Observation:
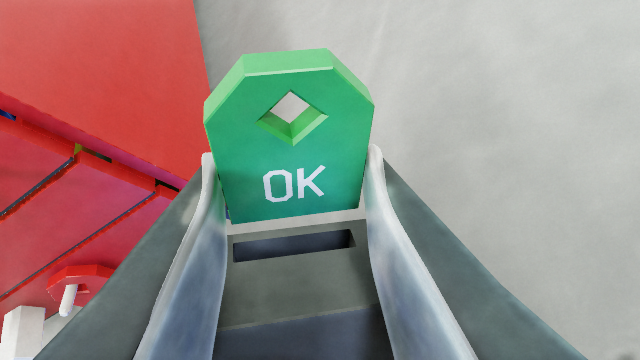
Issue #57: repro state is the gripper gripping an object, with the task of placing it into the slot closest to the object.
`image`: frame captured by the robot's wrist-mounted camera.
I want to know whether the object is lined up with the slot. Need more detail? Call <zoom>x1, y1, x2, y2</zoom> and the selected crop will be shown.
<zoom>90, 0, 450, 360</zoom>
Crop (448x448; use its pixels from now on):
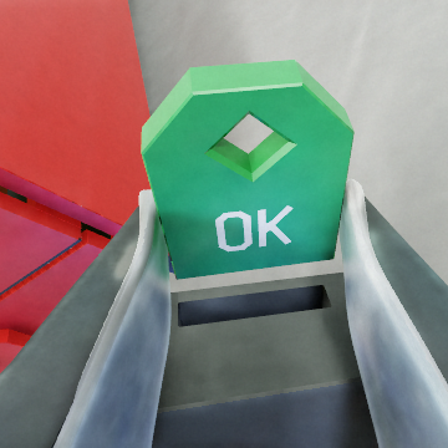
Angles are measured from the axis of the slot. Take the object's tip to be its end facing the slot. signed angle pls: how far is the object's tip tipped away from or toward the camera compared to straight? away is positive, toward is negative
+16°
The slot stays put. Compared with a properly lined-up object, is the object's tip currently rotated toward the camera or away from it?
The tip is rotated 16° away from the camera.
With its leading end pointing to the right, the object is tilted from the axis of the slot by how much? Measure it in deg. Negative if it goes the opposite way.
1
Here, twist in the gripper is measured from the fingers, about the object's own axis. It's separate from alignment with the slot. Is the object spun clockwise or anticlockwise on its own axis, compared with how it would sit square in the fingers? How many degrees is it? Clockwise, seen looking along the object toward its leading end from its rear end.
anticlockwise, 6°
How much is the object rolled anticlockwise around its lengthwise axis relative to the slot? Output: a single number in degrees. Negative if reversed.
-1
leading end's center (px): (254, 257)
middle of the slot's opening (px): (254, 304)
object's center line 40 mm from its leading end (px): (245, 74)
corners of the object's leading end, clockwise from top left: (175, 254), (327, 235), (334, 260), (176, 280)
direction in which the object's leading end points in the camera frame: [-0.02, 0.64, 0.77]
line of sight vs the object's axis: 36°
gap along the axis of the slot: 12.2 mm
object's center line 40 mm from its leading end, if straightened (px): (247, 41)
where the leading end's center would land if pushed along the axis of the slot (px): (256, 304)
